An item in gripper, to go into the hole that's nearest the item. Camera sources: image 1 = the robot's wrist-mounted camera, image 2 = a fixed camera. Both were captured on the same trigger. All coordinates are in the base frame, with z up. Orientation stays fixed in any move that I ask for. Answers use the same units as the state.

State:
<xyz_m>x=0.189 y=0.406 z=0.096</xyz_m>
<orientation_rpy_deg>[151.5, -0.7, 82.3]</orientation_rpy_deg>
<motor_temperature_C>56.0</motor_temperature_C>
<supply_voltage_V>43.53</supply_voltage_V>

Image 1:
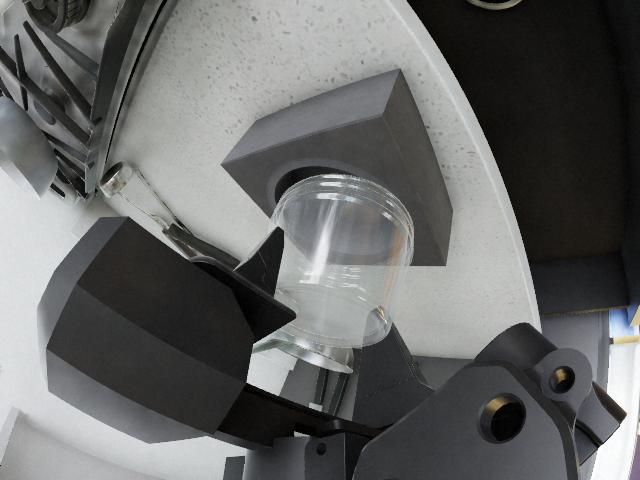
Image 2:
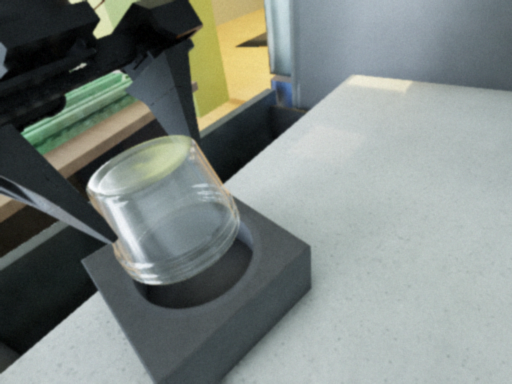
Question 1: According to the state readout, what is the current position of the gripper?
x=0.189 y=0.406 z=0.096
